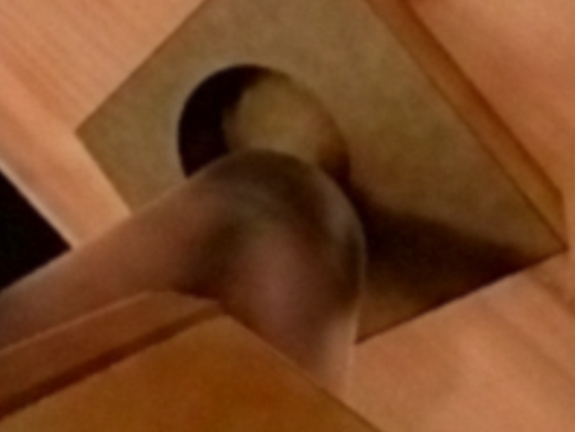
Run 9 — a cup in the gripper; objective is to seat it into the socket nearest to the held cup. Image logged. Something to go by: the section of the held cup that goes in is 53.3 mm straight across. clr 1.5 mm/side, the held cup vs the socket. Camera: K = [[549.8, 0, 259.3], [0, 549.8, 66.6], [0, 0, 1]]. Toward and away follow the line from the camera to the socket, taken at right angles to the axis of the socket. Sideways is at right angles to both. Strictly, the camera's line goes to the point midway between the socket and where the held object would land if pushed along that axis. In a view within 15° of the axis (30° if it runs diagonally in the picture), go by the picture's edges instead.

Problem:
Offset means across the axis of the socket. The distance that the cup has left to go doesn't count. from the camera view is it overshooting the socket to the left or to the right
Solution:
to the right
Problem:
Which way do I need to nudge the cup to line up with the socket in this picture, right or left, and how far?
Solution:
Left, 18 mm
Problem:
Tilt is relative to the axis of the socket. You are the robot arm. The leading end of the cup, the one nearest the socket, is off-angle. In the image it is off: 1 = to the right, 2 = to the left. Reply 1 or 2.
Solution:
2
